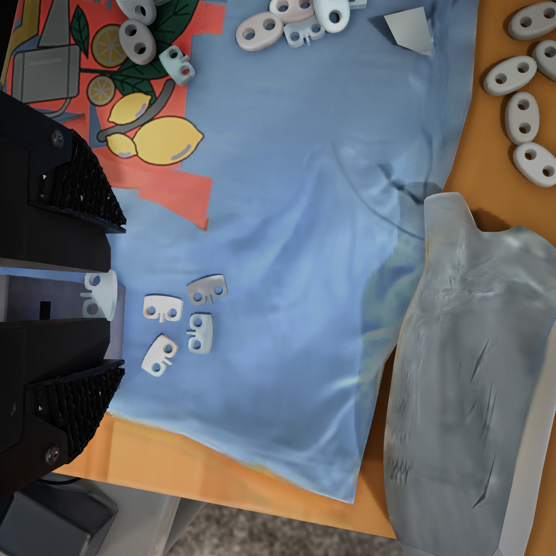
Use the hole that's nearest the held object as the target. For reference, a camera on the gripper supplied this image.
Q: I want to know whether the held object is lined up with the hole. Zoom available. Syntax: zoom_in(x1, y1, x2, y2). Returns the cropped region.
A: zoom_in(0, 180, 220, 400)
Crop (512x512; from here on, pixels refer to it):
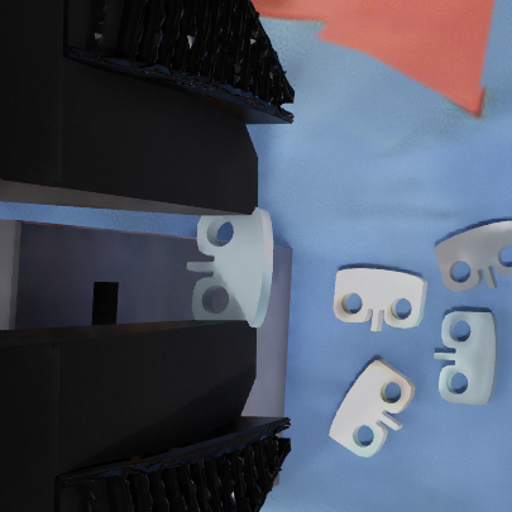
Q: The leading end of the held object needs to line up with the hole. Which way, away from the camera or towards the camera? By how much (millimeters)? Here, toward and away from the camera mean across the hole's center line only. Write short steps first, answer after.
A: Leading end at (192, 267), hole at (102, 353)
Gap along the axis ≈ 11.8 mm
Pushed straight in, it lands at (119, 264)
Its miss has a component of 10.6 px away from the camera
Scale that way ≈ 3.58 px/mm
Offset = 10.6 / 3.58 = 3.0 mm
=> Towards, 3.0 mm
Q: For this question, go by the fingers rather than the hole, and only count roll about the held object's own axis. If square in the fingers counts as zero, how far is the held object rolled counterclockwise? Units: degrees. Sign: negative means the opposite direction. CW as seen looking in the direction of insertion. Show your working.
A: Across its leading end, its midline runs from (188, 312) to (195, 222)
Square in the fingers, that would run from (191, 312) to (192, 221)
So it's rolled about 7° clockwise
=> -7
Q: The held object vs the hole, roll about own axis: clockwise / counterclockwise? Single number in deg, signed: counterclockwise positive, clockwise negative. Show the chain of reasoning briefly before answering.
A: Across its leading end, its midline runs from (188, 312) to (195, 222)
Matched to the hole, that would run from (190, 312) to (193, 221)
So it's rolled about 6° clockwise
=> -6
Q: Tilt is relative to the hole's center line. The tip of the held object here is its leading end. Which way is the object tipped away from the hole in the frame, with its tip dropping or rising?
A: dropping
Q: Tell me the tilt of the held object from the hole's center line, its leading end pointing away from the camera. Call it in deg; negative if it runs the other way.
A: 1
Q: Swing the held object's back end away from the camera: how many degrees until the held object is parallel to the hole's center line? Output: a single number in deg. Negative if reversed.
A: 1
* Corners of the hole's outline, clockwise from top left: (94, 281), (118, 282), (110, 422), (85, 427)
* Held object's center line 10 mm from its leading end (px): (253, 267)
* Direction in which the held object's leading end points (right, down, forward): [-0.99, 0.00, 0.16]
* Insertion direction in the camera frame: [-0.99, -0.03, 0.14]
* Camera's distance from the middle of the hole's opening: 21.5 cm
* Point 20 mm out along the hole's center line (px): (228, 359)
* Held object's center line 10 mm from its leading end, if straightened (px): (254, 269)
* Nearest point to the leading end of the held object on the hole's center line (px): (176, 356)
